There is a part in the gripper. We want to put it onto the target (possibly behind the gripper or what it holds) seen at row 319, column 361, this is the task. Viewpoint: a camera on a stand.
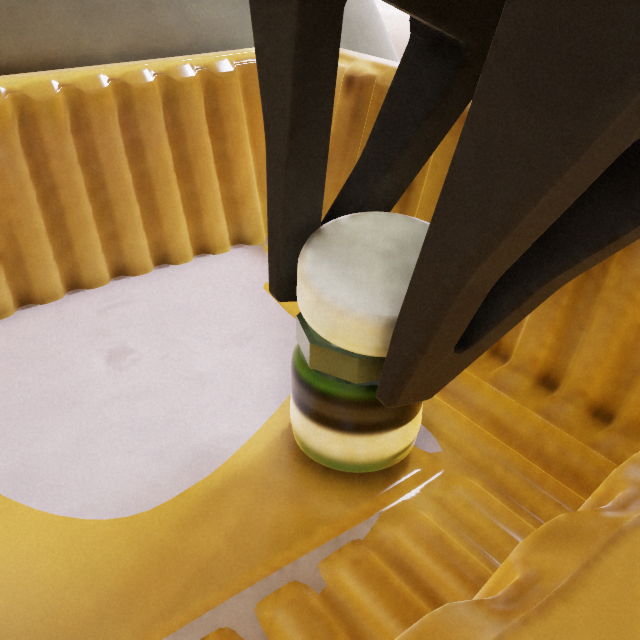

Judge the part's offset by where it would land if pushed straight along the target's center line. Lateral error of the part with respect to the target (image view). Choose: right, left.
Right
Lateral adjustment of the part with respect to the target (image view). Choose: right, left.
Left
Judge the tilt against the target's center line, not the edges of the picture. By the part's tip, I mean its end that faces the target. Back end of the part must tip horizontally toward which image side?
Left
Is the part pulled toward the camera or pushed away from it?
pulled
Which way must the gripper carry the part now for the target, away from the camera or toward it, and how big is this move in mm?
Away from the camera, 3 mm.
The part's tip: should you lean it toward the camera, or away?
toward
